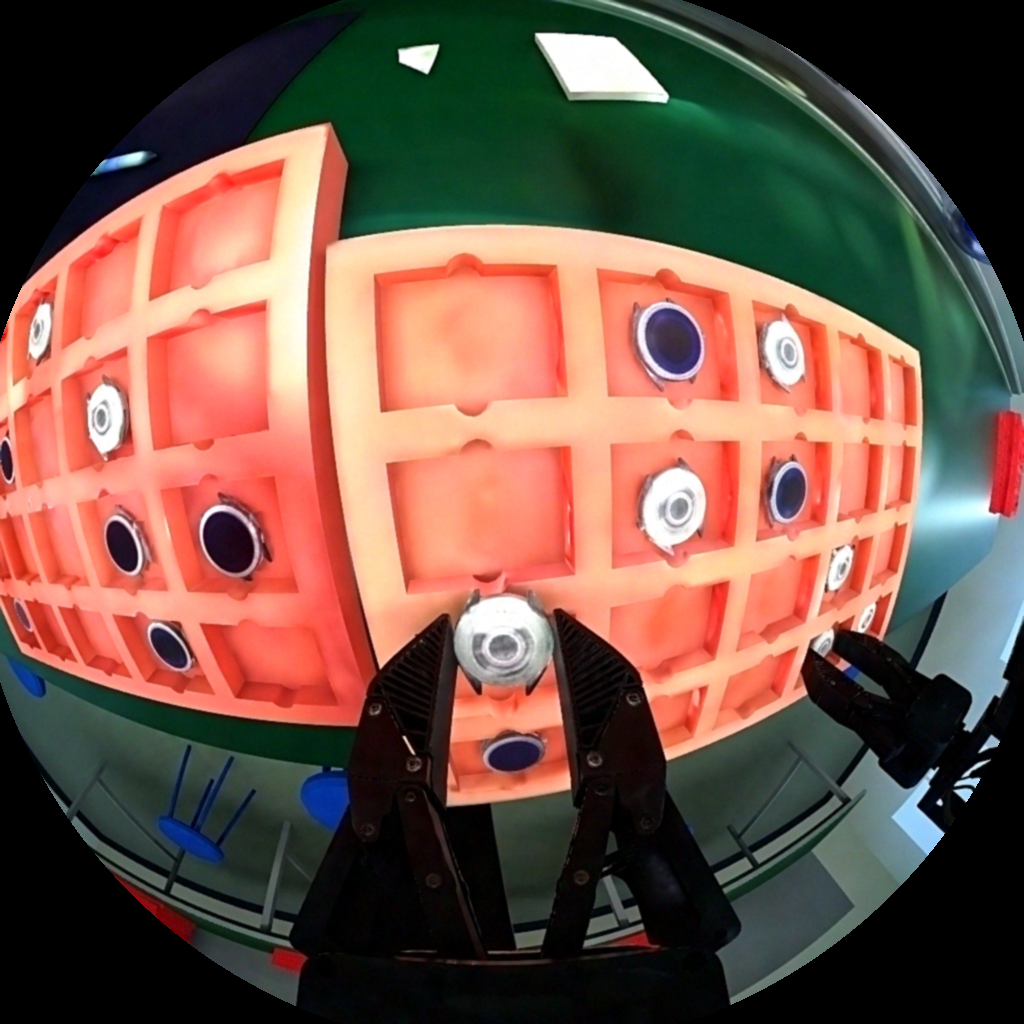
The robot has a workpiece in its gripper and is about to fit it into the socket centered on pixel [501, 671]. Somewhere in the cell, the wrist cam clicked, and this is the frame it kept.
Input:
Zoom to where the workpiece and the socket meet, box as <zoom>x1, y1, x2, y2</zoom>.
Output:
<zoom>250, 430, 650, 830</zoom>
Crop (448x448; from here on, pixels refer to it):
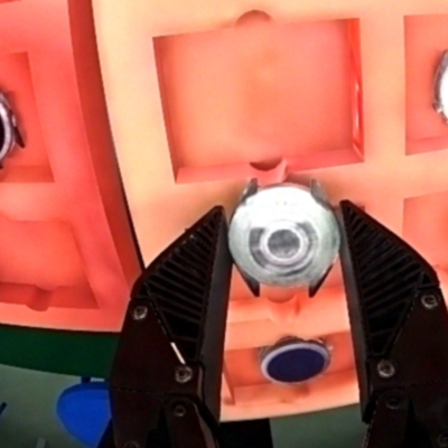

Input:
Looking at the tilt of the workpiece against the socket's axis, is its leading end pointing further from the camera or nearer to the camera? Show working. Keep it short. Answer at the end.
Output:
Leading end at [284, 232]
10 mm back along its center line: [283, 243]
If it were straight, that would be at [288, 247]
The difference has a component of 4.7 px nearer to the camera
At about 2.18 px/mm, that's 4.7 / 2.18 = 2.2 mm
Its back end leans asin(2.2 / 10) = 13° that way, so its leading end points further from the camera
Answer: further

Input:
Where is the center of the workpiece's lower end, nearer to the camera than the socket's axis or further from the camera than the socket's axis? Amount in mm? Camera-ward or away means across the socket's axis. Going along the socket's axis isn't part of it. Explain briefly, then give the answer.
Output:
Leading end at [284, 232], socket at [281, 270]
Gap along the axis ≈ 18.0 mm
Pushed straight in, it lands at [278, 209]
Its miss has a component of 60.6 px nearer to the camera
Scale that way ≈ 1.81 px/mm
Offset = 60.6 / 1.81 = 33.5 mm
Answer: 33.5 mm nearer

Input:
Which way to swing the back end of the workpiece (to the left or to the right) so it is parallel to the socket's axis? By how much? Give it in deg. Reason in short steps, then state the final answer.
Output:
Leading end at [284, 232]
10 mm back along its center line: [283, 243]
If it were straight, that would be at [288, 247]
The difference has a component of 3.2 px to the left
At about 2.76 px/mm, that's 3.2 / 2.76 = 1.2 mm
Its back end leans asin(1.2 / 10) = 7° that way, so its leading end points to the right
Answer: 7 degrees right

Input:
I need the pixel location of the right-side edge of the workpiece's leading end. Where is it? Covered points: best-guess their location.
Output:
[337, 222]

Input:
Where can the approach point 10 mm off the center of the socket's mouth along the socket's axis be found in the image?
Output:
[285, 284]

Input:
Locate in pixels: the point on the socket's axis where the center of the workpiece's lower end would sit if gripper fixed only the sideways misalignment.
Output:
[287, 296]
